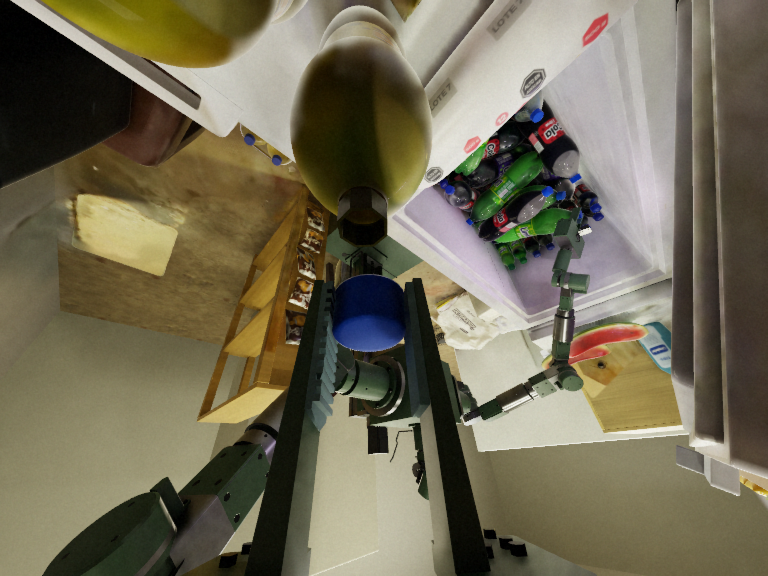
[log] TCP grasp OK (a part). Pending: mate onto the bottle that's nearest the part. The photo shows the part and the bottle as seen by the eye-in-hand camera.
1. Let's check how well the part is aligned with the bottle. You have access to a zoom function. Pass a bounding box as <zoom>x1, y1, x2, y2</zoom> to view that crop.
<zoom>220, 200, 450, 430</zoom>
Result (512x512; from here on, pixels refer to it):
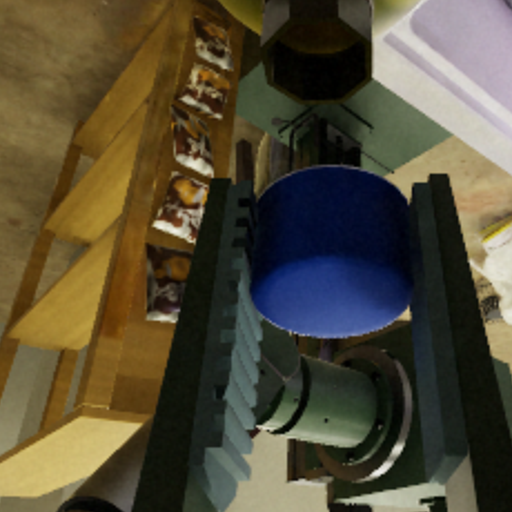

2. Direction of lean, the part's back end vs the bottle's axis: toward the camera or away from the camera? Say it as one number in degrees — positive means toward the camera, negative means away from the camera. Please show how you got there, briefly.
If it were straight, the part would be seen about 56° from end-on
It's seen about 50° from end-on
Its back end leans 56 - 50 = 6° toward the camera, so its leading end points away from the camera
Answer: 6

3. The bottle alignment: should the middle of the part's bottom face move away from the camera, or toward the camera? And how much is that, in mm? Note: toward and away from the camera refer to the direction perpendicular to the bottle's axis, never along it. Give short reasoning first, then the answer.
Leading end at (332,221), bottle at (317,64)
Gap along the axis ≈ 31.8 mm
Pushed straight on, it lands at (330,109)
Its miss has a component of 44.4 px away from the camera
Scale that way ≈ 3.36 px/mm
Offset = 44.4 / 3.36 = 13.2 mm
Answer: Toward, 13.2 mm

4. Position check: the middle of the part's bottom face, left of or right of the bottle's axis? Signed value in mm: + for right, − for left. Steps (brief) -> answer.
Leading end at (332,221), bottle at (317,64)
Gap along the axis ≈ 31.8 mm
Pushed straight on, it lands at (330,109)
Its miss has a component of 12.8 px right
Scale that way ≈ 4.45 px/mm
Offset = 12.8 / 4.45 = 2.9 mm
Answer: 2.9
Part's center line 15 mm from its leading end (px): (332,285)
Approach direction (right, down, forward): [-0.05, -0.80, 0.59]
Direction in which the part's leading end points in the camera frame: [-0.04, -0.73, 0.68]
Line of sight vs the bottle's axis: 40°
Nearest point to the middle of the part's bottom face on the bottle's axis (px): (317,181)
